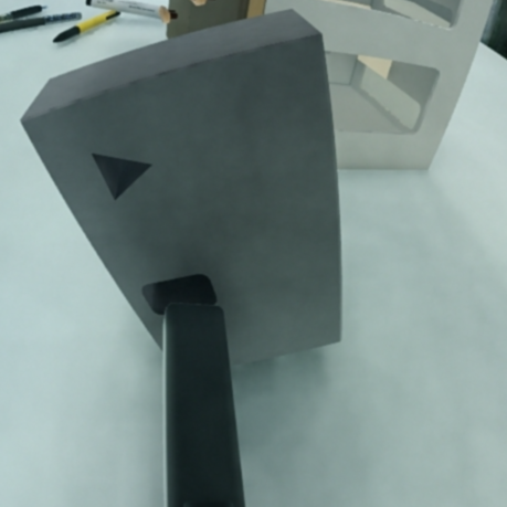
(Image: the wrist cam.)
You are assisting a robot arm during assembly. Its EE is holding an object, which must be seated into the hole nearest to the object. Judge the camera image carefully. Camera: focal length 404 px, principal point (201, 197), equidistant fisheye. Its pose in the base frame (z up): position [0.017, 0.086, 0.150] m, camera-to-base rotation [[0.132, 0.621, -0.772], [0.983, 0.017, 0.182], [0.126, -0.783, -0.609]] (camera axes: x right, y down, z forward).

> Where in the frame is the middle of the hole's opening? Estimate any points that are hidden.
(179, 295)

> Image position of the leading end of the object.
(192, 312)

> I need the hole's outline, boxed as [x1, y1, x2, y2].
[137, 272, 220, 316]

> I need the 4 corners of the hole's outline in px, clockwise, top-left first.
(137, 286), (206, 272), (220, 304), (156, 316)

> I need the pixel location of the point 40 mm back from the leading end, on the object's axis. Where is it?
(202, 486)

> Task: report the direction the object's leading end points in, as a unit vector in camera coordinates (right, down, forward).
[-0.05, -0.60, 0.80]

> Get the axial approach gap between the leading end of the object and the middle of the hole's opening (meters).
0.0034 m

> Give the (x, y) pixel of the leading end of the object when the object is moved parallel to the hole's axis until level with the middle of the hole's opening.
(192, 300)

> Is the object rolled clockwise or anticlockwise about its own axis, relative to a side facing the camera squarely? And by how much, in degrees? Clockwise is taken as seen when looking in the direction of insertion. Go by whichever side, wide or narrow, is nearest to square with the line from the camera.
Clockwise, 8°

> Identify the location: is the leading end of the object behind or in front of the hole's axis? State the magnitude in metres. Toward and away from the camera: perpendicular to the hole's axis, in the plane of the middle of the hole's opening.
Behind, 0.0020 m

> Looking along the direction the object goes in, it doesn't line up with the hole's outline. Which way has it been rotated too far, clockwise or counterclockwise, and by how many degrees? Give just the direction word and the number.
clockwise 23

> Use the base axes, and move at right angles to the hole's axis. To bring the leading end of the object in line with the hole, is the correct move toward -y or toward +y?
-y

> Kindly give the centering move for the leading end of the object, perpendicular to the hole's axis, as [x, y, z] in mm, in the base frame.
[-0.3, -3.1, 1.6]

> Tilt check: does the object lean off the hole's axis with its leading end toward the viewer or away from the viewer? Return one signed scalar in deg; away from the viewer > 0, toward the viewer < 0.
1

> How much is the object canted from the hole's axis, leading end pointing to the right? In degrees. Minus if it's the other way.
0

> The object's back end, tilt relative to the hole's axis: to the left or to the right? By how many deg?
0°

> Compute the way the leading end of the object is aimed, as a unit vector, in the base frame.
[-1.00, 0.08, -0.02]
